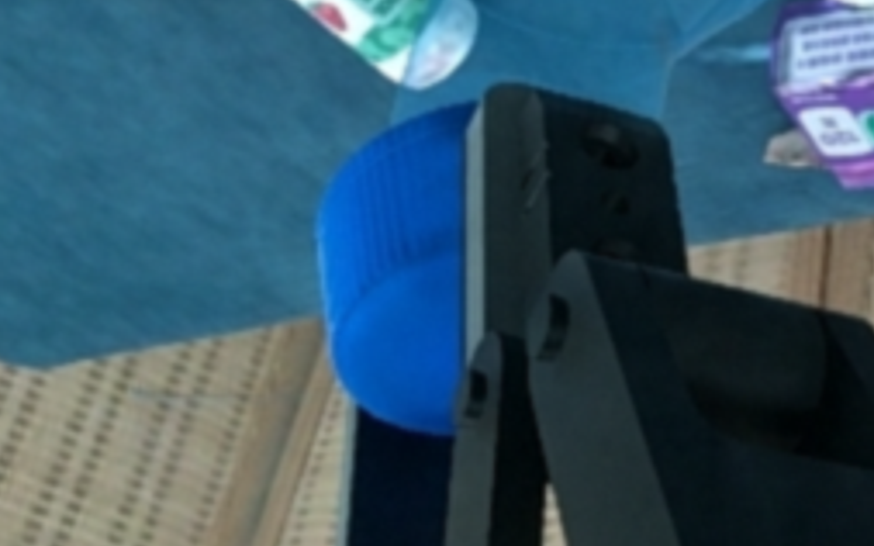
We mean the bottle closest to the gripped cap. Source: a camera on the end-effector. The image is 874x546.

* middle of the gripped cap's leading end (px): [480, 213]
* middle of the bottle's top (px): [516, 151]
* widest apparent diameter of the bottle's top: 261 px
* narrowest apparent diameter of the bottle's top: 135 px
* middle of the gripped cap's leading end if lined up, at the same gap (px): [498, 217]
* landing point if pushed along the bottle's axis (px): [498, 148]

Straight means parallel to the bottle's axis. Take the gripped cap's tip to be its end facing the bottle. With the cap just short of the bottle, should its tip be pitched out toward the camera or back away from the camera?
Out toward the camera

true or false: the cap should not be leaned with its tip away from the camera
true

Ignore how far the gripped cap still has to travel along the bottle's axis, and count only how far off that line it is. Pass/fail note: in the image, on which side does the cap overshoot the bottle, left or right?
Left

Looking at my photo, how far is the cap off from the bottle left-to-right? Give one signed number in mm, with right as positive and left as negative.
-2 mm

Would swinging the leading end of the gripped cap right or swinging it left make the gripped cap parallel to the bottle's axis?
right
